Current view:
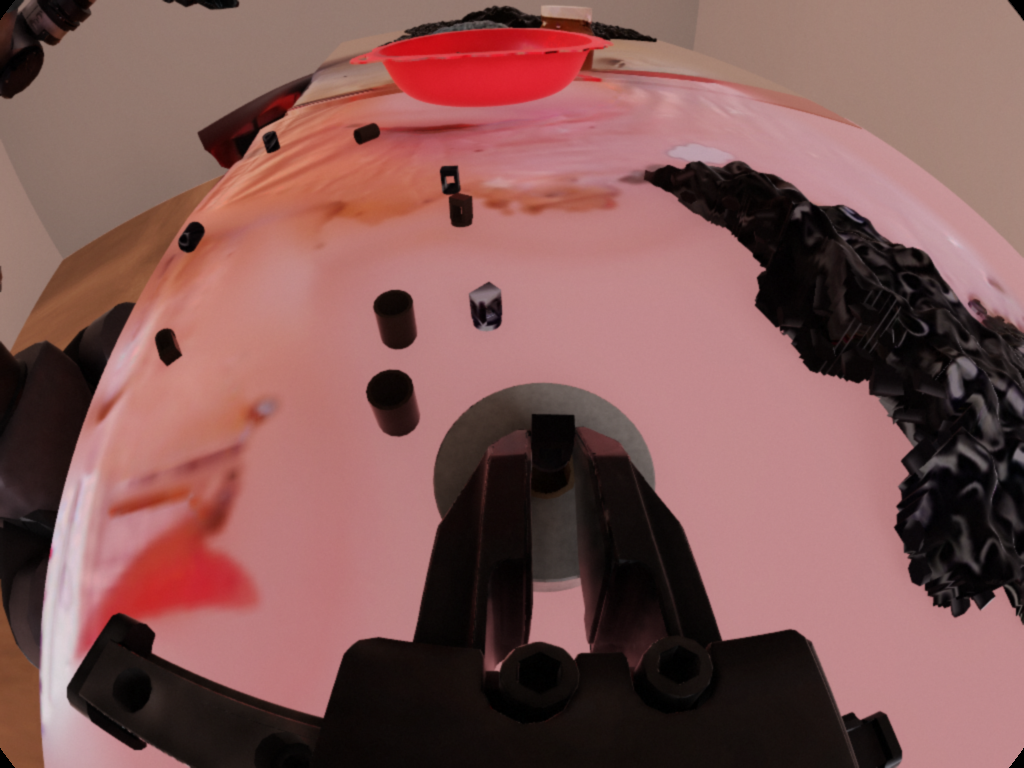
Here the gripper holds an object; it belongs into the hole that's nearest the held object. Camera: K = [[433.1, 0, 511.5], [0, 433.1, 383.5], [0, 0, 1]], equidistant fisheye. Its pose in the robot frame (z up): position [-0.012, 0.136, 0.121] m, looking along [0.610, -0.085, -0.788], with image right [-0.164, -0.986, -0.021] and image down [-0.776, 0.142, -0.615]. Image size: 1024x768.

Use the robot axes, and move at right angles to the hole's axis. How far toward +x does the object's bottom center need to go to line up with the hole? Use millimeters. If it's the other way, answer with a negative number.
-2.0
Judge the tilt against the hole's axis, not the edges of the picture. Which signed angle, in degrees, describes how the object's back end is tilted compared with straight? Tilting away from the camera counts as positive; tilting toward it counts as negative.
-8°
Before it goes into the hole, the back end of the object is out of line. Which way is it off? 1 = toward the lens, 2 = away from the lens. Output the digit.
1
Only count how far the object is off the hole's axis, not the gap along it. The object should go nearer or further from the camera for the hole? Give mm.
Nearer, 2.2 mm.
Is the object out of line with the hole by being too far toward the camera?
No
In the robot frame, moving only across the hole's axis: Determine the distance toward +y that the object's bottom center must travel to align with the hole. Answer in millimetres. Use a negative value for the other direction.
1.1
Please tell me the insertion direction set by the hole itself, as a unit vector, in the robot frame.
[0.00, 0.00, -1.00]
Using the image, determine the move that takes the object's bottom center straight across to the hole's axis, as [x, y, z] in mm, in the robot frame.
[-2.0, 1.1, 0.0]
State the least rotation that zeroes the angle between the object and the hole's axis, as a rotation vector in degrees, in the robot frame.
[1, 8, 0]
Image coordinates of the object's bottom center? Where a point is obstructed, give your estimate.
(549, 452)
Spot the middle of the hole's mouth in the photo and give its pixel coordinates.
(545, 470)
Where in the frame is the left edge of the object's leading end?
(527, 450)
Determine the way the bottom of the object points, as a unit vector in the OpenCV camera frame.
[0.02, 0.49, 0.87]
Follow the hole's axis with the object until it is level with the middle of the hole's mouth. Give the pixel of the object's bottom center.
(547, 463)
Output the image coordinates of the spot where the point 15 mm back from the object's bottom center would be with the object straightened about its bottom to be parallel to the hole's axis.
(552, 421)
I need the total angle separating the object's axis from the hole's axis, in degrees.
9°
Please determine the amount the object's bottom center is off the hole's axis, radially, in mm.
2.3 mm
